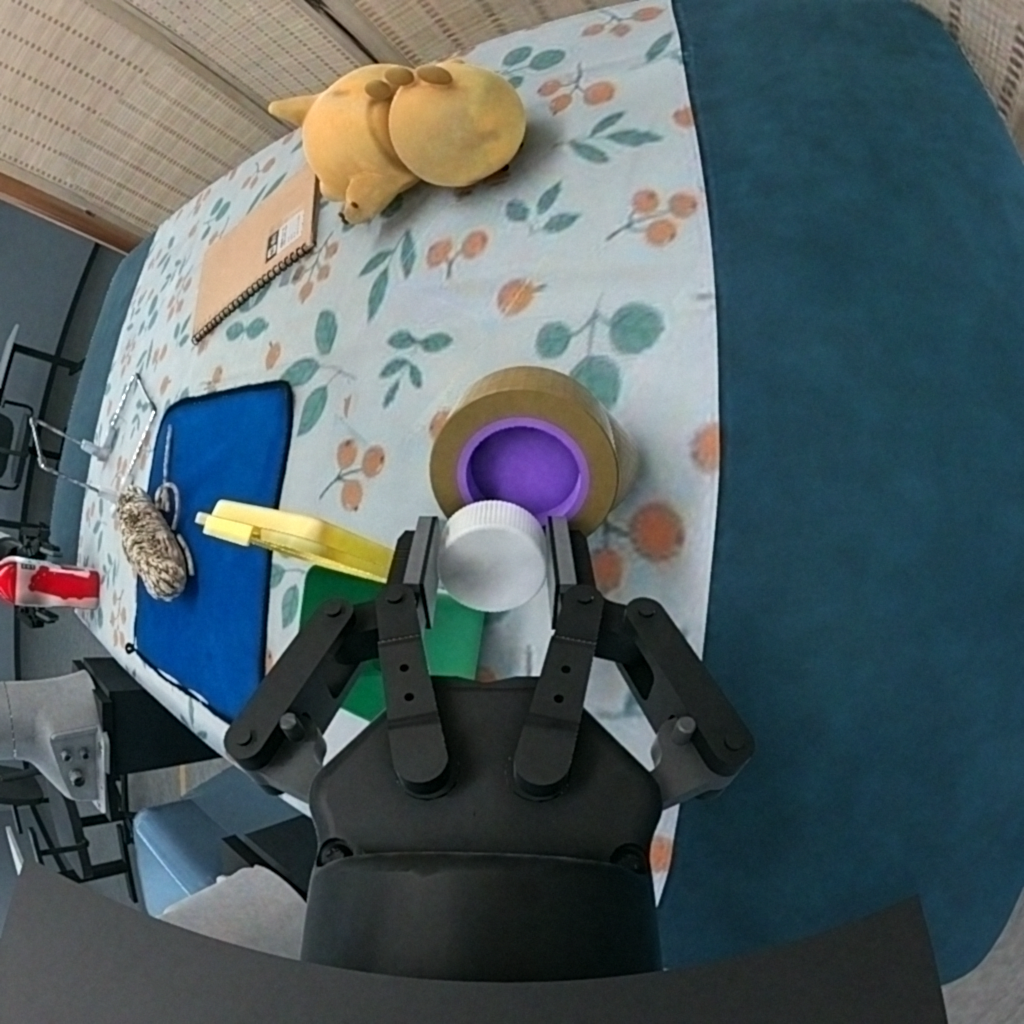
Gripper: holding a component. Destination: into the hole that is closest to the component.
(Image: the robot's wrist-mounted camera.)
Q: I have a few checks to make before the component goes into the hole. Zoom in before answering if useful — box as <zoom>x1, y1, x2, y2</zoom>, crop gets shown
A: <zoom>250, 280, 640, 670</zoom>
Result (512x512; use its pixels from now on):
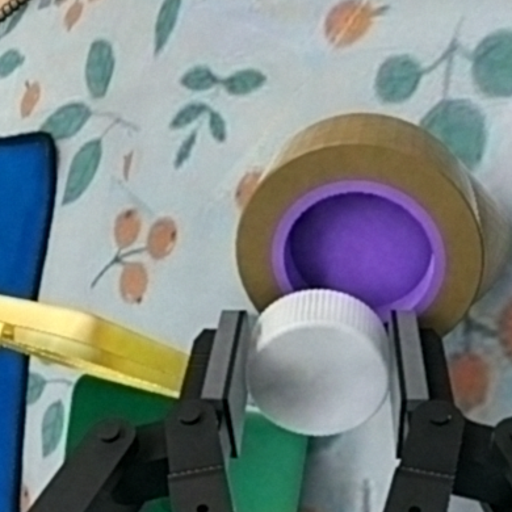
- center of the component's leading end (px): (319, 348)
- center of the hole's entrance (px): (357, 262)
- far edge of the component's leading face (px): (309, 401)
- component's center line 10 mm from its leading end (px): (318, 369)
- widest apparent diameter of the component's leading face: 138 px
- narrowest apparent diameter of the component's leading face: 112 px
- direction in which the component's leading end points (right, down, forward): [0.00, -0.53, 0.85]
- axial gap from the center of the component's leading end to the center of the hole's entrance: 2 mm
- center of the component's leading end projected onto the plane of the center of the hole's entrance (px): (320, 344)
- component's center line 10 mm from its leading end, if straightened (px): (314, 369)
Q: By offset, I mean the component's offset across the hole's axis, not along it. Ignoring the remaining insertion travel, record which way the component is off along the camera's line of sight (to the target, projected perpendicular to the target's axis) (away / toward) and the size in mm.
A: Away, 29 mm
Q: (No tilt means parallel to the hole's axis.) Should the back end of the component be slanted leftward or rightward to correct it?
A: It should be slanted leftward.
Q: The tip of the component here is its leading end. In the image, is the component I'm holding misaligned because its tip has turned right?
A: No
